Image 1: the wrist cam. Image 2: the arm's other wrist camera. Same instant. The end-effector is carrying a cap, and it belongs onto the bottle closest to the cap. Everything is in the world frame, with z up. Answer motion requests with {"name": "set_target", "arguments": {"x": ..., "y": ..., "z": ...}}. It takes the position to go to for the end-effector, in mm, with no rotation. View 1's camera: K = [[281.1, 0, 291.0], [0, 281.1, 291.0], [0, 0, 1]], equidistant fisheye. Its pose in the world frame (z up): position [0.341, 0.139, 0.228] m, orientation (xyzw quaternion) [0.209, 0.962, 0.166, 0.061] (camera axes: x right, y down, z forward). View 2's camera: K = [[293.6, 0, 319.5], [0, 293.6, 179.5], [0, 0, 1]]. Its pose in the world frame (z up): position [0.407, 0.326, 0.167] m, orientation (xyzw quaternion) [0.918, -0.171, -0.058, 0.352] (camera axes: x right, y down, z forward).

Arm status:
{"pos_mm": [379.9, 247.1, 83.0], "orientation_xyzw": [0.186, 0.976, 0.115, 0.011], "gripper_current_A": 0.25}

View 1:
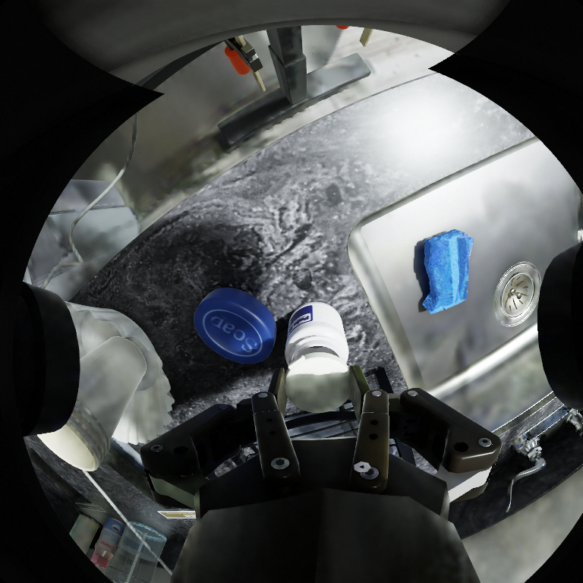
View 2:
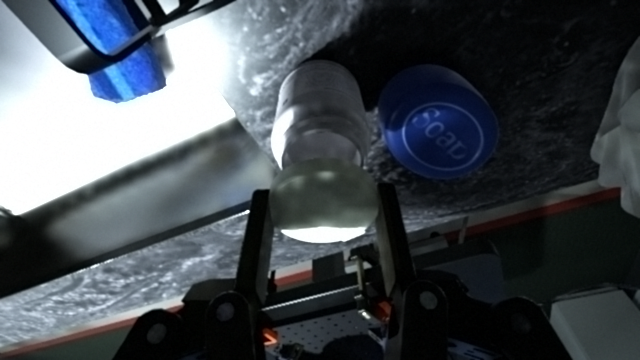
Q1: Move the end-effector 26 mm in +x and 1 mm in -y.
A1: {"name": "set_target", "arguments": {"x": 405.9, "y": 246.1, "z": 83.0}}
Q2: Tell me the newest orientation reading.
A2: [0.186, 0.976, 0.115, 0.011]
